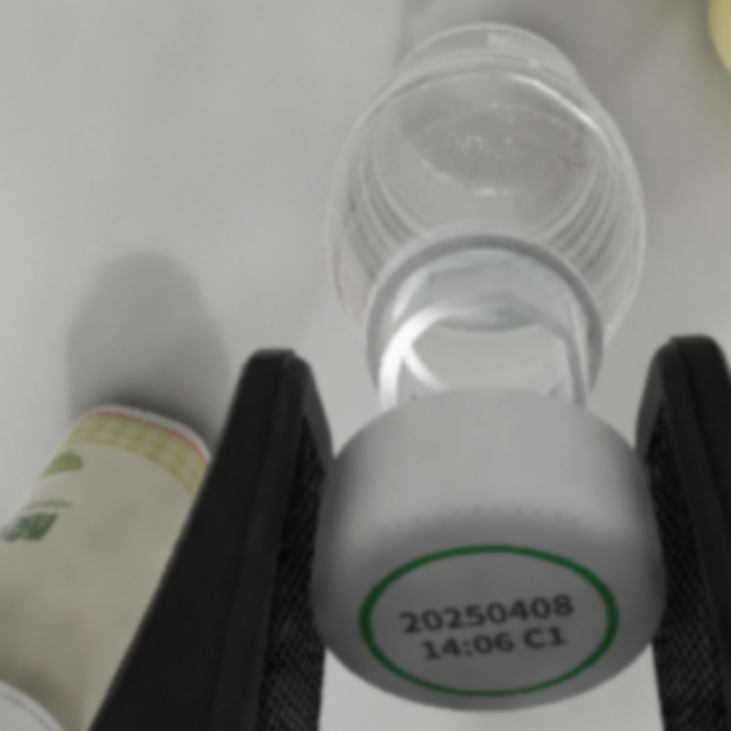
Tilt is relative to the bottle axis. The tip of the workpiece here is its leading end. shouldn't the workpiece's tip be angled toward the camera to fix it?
no
